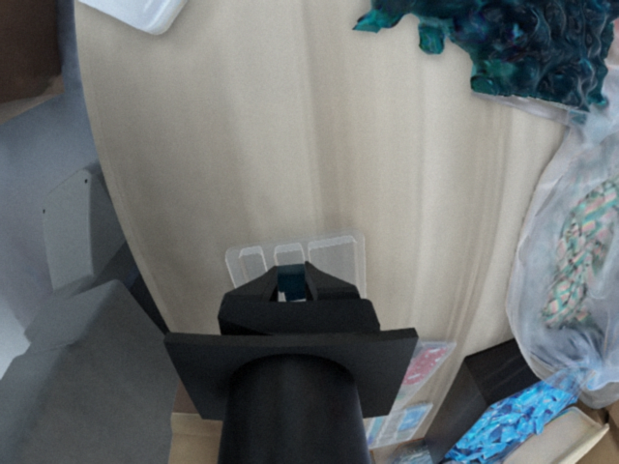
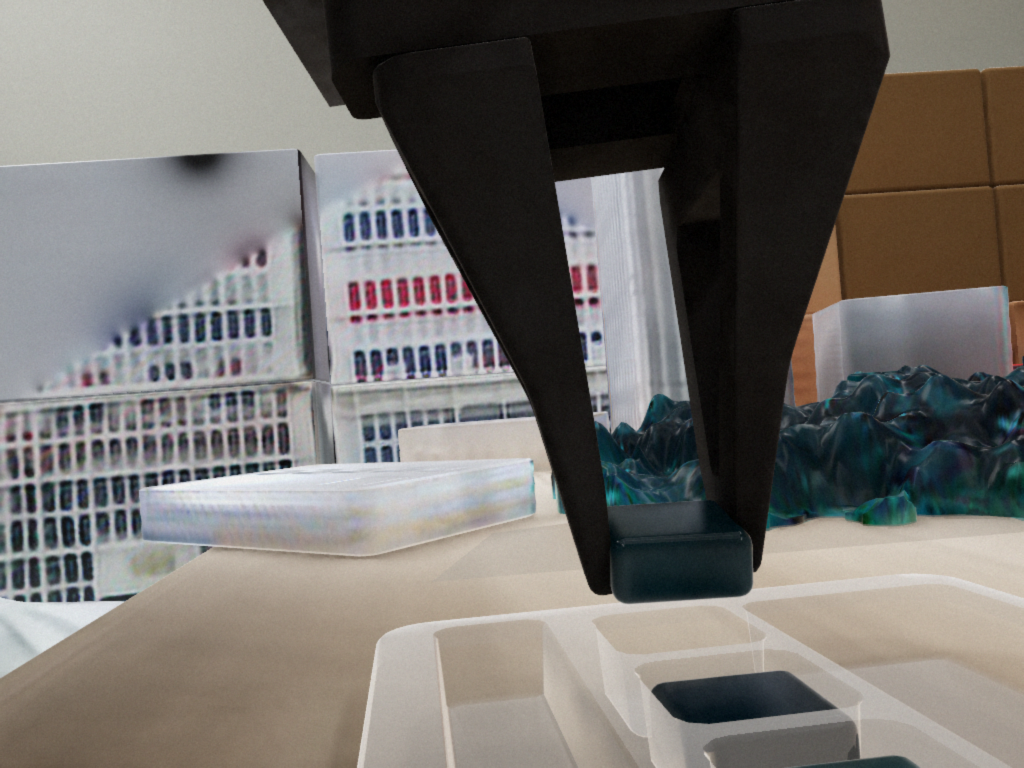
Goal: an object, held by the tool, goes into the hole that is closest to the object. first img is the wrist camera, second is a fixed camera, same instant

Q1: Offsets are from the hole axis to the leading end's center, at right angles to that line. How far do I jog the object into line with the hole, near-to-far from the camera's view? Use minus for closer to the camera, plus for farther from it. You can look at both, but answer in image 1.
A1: -2 mm
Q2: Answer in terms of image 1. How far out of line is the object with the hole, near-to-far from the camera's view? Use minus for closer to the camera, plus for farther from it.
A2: +2 mm
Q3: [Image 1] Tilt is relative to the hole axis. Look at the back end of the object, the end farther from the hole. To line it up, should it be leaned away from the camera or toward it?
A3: Toward it
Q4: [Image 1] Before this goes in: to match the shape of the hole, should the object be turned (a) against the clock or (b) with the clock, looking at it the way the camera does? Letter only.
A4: a
